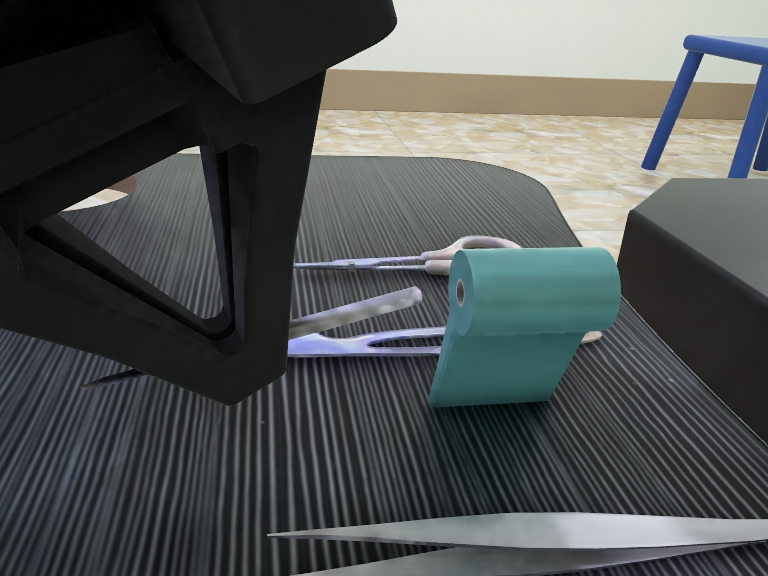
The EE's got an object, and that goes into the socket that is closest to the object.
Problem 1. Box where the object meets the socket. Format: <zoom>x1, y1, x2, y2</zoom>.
<zoom>290, 170, 520, 400</zoom>
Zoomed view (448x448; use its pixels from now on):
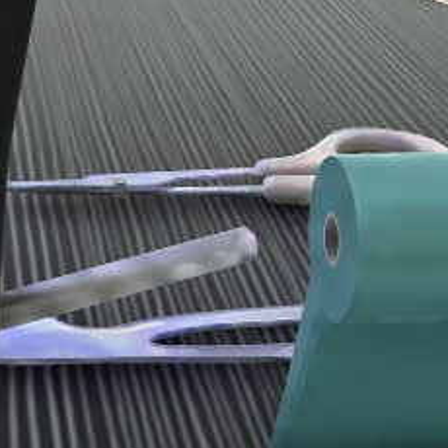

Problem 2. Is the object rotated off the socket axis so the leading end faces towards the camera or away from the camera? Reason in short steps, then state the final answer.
If it were straight, the object would be seen about 77° from end-on
It's seen about 62° from end-on
Its tail end leans 77 - 62 = 15° towards the camera, so its leading end points away from the camera
So: Away

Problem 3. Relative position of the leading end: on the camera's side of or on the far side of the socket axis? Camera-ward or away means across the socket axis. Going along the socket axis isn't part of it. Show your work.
Leading end at [250, 242], socket at [331, 239]
Gap along the axis ≈ 9.4 mm
Pushed straight in, it lands at [326, 240]
Its miss has a component of 5.3 px away from the camera
Scale that way ≈ 2.43 px/mm
Offset = 5.3 / 2.43 = 2.2 mm
So: Far side

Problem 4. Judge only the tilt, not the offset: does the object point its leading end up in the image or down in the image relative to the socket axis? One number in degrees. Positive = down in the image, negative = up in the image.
-12

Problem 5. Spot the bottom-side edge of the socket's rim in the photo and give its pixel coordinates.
[332, 262]

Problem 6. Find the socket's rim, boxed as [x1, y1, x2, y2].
[325, 216, 338, 261]

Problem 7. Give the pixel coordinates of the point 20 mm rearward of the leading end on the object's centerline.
[99, 284]

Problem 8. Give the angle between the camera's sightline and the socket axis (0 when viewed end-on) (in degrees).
73

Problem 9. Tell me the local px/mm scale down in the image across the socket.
8.4

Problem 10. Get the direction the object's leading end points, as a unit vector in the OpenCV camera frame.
[0.87, -0.23, 0.43]

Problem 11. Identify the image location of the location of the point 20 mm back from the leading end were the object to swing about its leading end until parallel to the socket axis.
[83, 247]

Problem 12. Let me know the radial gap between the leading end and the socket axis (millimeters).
2.2
